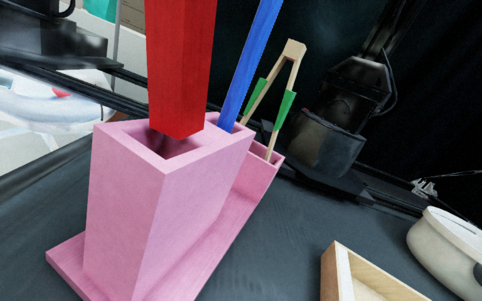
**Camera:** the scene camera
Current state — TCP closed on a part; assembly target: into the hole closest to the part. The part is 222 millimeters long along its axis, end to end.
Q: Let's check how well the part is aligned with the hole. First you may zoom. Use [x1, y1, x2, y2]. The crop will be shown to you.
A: [20, 0, 270, 250]
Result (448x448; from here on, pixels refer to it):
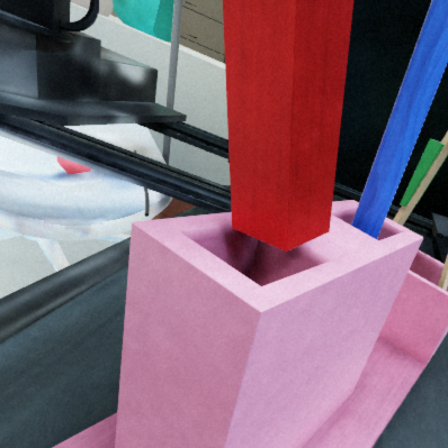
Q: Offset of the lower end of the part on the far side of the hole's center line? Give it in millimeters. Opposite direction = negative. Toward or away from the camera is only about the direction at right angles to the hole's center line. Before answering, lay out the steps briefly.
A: Leading end at [283, 230], hole at [262, 247]
Gap along the axis ≈ 4.6 mm
Pushed straight in, it lands at [278, 248]
Its miss has a component of 2.7 px further from the camera
Scale that way ≈ 1.94 px/mm
Offset = 2.7 / 1.94 = 1.4 mm
Final answer: 1.4
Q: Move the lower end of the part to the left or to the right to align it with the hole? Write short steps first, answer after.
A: Leading end at [283, 230], hole at [262, 247]
Gap along the axis ≈ 4.6 mm
Pushed straight in, it lands at [278, 248]
Its miss has a component of 16.0 px to the right
Scale that way ≈ 4.68 px/mm
Offset = 16.0 / 4.68 = 3.4 mm
Final answer: Left
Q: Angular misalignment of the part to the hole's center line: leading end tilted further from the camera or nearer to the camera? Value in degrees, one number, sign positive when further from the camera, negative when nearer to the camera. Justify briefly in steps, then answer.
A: If it were straight, the part would be seen about 67° from end-on
It's seen about 66° from end-on
Its rear end leans 67 - 66 = 1° nearer to the camera, so its leading end points further from the camera
Final answer: 1
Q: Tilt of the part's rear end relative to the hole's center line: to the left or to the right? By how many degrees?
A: 11° left
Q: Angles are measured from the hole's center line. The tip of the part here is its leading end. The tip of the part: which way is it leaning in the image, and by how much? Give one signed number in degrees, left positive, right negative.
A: -11°
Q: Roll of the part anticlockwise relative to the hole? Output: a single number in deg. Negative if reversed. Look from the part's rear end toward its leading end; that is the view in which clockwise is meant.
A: 1
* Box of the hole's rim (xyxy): [182, 220, 328, 284]
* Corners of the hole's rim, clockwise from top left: [182, 231], [262, 220], [328, 260], [261, 284]
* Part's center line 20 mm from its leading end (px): [286, 138]
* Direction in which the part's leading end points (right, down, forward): [-0.19, 0.86, 0.47]
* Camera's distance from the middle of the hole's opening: 8.2 cm
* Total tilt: 12°
